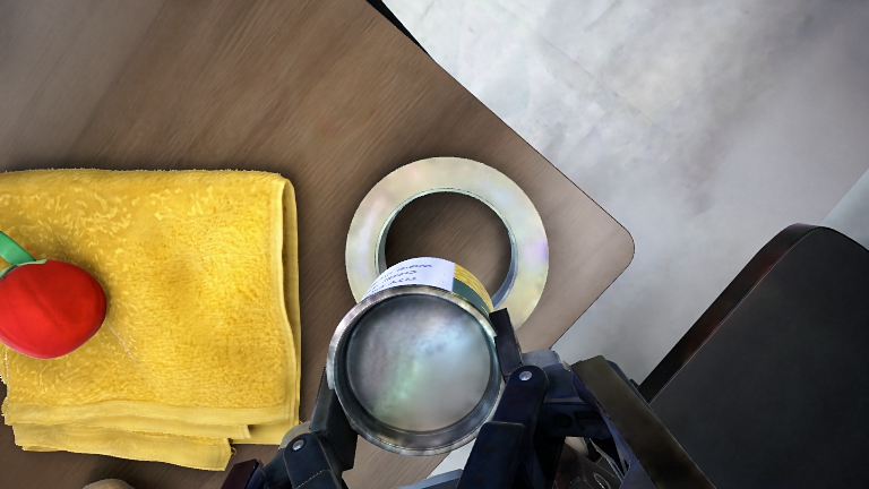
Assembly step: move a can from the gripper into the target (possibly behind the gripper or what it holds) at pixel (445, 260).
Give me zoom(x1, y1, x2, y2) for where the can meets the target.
zoom(270, 110, 600, 440)
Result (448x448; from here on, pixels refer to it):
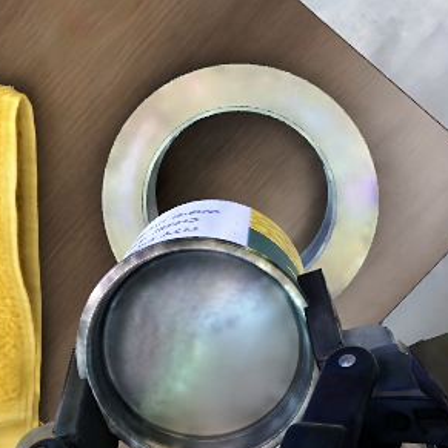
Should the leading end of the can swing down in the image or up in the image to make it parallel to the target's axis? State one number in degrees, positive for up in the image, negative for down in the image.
-1
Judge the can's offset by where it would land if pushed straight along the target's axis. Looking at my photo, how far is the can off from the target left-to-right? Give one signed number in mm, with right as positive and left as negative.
-7 mm
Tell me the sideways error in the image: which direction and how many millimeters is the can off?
Left, 7 mm
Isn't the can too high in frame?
No
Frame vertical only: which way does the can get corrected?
Toward the top
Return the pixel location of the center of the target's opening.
(238, 204)
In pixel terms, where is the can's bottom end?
(213, 289)
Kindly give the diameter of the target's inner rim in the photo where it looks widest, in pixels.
188
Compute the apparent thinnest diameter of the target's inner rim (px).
181
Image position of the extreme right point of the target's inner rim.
(333, 205)
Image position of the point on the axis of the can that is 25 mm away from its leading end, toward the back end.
(207, 315)
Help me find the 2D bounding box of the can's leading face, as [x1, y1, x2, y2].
[123, 199, 305, 374]
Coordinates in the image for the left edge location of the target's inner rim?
(145, 203)
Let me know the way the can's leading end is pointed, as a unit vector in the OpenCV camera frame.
[0.06, -0.18, 0.98]
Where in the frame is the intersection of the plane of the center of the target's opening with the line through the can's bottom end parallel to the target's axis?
(221, 252)
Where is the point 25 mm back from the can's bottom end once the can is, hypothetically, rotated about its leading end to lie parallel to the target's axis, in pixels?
(208, 314)
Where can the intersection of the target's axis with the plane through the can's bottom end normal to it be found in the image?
(234, 231)
